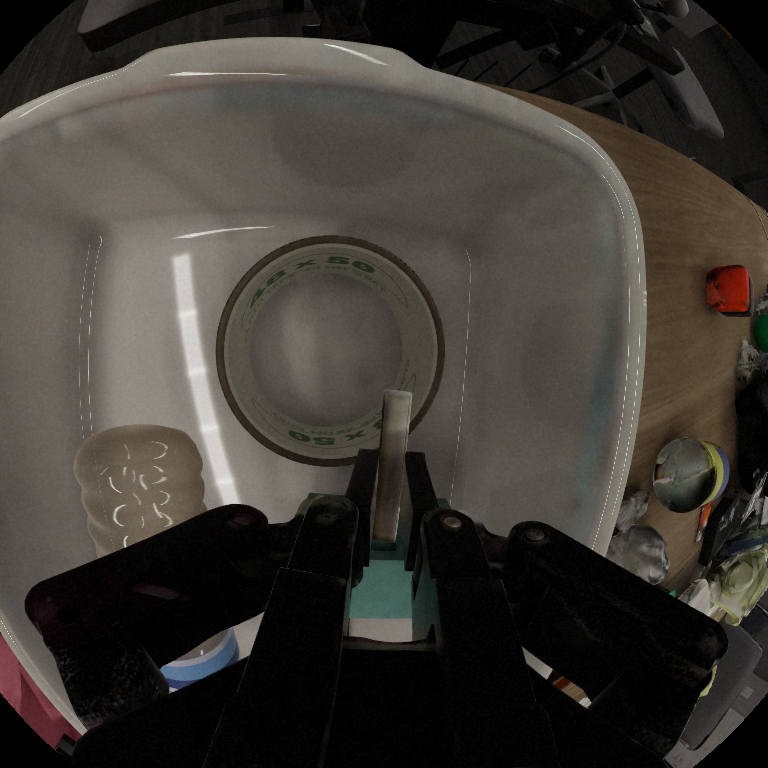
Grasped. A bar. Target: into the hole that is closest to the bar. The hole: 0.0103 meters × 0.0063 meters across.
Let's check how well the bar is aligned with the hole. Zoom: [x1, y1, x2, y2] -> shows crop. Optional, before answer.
[310, 450, 430, 570]
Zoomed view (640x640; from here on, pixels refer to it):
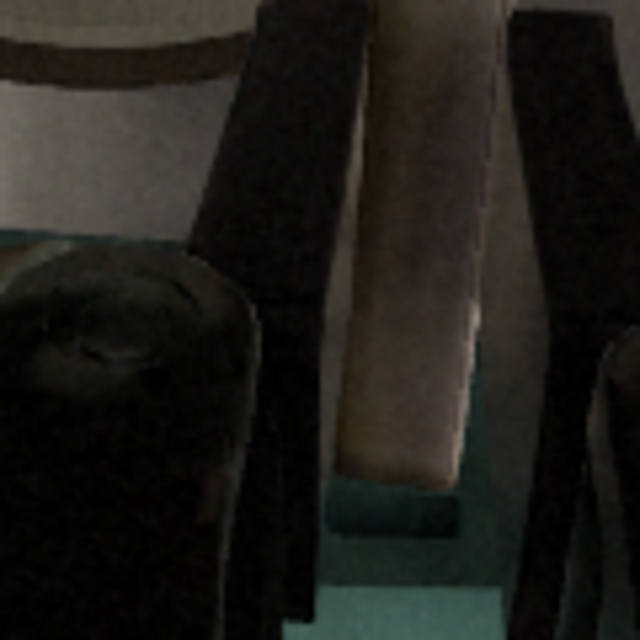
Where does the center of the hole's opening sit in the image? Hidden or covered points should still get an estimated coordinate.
(395, 515)
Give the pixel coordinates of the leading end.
(396, 466)
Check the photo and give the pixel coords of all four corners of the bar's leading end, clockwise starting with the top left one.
(341, 436), (461, 453), (454, 496), (329, 478)
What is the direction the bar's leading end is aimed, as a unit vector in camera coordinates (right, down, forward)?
[-0.07, 0.96, 0.26]
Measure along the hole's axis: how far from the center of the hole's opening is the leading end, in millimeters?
5.5 mm
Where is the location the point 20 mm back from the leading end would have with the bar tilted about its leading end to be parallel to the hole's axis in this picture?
(417, 222)
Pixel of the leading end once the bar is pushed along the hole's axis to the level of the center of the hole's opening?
(391, 526)
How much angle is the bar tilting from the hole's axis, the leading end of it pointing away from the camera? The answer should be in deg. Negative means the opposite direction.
10
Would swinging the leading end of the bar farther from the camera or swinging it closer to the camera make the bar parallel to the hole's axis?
Closer
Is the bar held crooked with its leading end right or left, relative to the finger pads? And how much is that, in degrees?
0°
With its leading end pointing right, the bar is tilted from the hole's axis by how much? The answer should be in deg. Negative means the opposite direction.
-1
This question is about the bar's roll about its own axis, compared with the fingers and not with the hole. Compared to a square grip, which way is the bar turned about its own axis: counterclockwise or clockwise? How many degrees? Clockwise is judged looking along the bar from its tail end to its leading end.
6° clockwise
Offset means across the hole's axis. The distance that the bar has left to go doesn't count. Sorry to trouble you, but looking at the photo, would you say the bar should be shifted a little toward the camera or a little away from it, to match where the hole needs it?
away
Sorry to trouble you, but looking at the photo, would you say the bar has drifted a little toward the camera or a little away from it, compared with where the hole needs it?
toward
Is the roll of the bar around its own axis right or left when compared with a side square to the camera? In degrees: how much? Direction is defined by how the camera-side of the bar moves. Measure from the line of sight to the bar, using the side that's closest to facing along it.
4° left
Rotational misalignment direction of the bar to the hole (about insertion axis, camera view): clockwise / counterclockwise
clockwise
